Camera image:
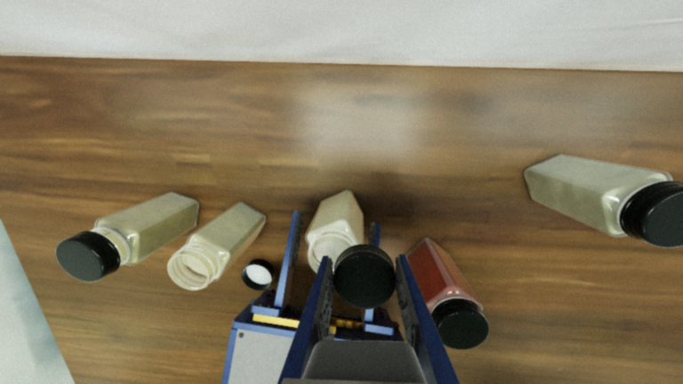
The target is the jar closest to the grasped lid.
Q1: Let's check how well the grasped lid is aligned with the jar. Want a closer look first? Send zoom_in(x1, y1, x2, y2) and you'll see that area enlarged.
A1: zoom_in(270, 170, 450, 350)
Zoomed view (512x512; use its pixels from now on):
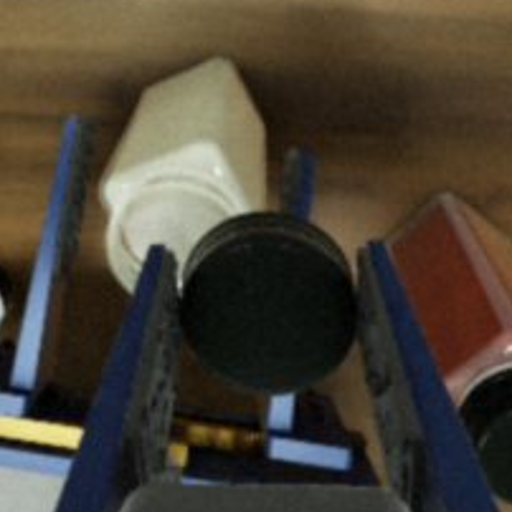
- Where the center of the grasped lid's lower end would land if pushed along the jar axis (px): [266, 263]
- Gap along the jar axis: 10.5 mm
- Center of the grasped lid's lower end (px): [266, 289]
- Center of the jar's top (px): [173, 256]
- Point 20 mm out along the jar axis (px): [162, 308]
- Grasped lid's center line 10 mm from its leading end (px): [267, 313]
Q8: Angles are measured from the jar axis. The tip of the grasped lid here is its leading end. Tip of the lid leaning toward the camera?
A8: No
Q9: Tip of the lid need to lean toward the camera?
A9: Yes
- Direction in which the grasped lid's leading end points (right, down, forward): [0.08, -0.19, 0.98]
